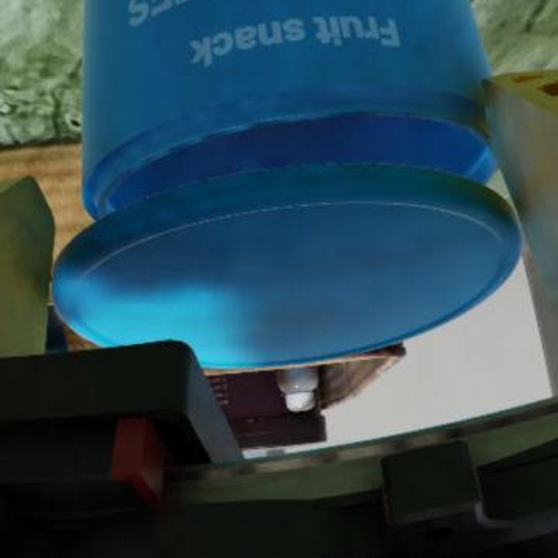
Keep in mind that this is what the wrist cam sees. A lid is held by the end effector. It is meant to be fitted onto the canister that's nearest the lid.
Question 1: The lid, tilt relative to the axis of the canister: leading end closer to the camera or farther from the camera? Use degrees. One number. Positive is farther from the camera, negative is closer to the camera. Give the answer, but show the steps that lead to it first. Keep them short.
Leading end at (288, 282)
10 mm back along its center line: (293, 325)
If it were straight, that would be at (294, 326)
The difference has a component of 1.2 px closer to the camera
At about 0.83 px/mm, that's 1.2 / 0.83 = 1.4 mm
Its back end leans asin(1.4 / 10) = 8° that way, so its leading end points farther from the camera
=> 8
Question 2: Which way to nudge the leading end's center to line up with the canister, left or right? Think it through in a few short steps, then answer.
Leading end at (288, 282), canister at (301, 204)
Gap along the axis ≈ 16.8 mm
Pushed straight on, it lands at (279, 210)
Its miss has a component of 22.4 px left
Scale that way ≈ 4.49 px/mm
Offset = 22.4 / 4.49 = 5.0 mm
=> Right
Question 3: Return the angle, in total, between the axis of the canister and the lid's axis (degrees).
8 deg
